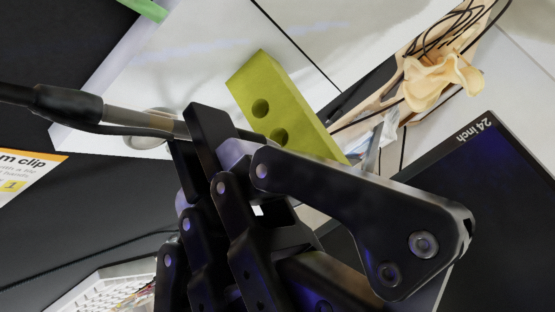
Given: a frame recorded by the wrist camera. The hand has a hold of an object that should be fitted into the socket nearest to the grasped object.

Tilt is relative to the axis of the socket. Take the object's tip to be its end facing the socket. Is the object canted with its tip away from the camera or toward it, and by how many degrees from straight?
Tip toward the camera, 12°

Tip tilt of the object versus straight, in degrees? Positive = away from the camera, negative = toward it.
-12°

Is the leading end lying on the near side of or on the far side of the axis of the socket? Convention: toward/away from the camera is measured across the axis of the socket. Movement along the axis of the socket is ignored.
near side

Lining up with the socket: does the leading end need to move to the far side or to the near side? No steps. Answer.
far side
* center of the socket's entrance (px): (278, 137)
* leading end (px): (278, 148)
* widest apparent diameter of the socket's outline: 21 px
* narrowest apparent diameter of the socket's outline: 19 px
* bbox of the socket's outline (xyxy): [269, 127, 288, 148]
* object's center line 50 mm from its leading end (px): (212, 134)
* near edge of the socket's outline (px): (288, 139)
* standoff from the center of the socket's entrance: 0.0020 m
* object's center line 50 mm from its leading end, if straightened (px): (229, 138)
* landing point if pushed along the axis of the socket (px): (280, 148)
